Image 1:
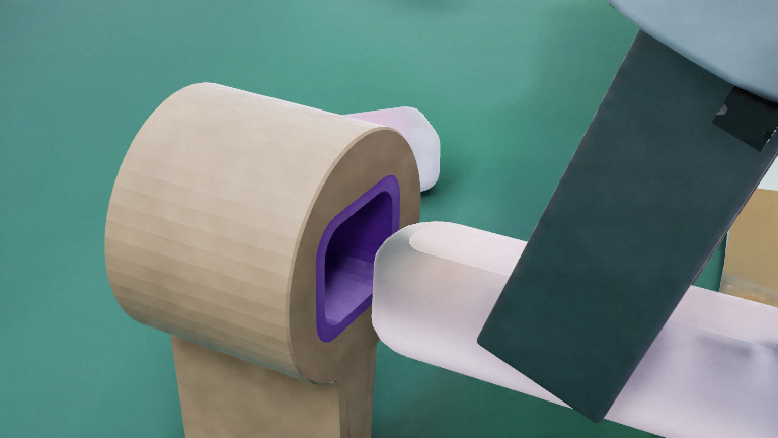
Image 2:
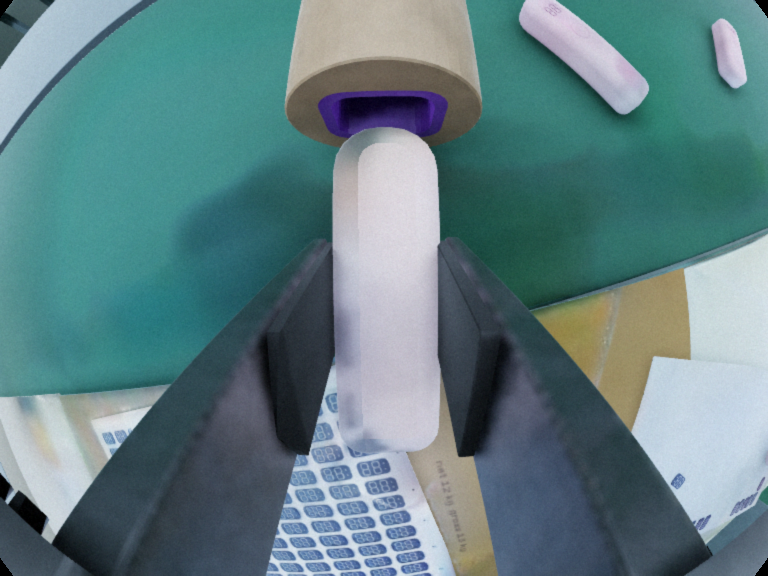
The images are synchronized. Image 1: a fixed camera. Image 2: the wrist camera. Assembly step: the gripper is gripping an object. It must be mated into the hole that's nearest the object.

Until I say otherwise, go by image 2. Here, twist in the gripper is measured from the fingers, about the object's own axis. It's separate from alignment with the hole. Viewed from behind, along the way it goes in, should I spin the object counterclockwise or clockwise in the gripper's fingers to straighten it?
counterclockwise
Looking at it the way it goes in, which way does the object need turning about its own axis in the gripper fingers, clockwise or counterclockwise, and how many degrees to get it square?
4° counterclockwise
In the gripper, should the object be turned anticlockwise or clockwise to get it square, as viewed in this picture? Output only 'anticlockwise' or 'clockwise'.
anticlockwise
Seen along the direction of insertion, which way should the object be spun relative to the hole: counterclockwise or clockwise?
It should be spun counterclockwise.
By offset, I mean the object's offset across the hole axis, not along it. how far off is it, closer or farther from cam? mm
farther, 2.8 mm
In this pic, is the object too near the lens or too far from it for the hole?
Too far
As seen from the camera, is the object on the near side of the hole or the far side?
far
